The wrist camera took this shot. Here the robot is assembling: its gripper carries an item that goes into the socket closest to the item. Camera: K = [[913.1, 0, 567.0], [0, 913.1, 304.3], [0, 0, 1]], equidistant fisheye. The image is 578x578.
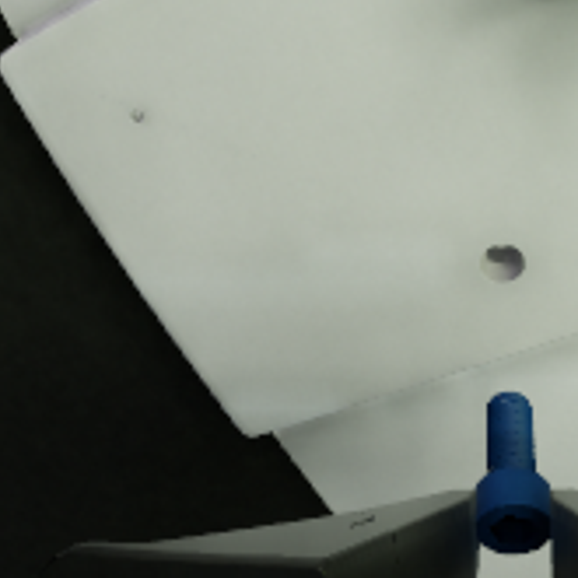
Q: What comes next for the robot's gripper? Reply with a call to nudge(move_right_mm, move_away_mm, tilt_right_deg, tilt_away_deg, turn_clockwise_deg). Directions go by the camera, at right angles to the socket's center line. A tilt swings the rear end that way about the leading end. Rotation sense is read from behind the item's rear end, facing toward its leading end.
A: nudge(-0.1, -7.9, 0, -1, 0)
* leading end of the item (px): (509, 408)
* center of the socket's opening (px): (502, 264)
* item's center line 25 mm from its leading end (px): (513, 514)
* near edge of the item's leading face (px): (508, 391)
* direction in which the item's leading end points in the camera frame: [-0.07, -0.59, 0.81]
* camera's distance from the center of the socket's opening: 18.5 cm
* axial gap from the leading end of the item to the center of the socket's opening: 34.7 mm
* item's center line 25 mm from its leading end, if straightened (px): (514, 513)
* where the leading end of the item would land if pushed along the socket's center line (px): (504, 296)
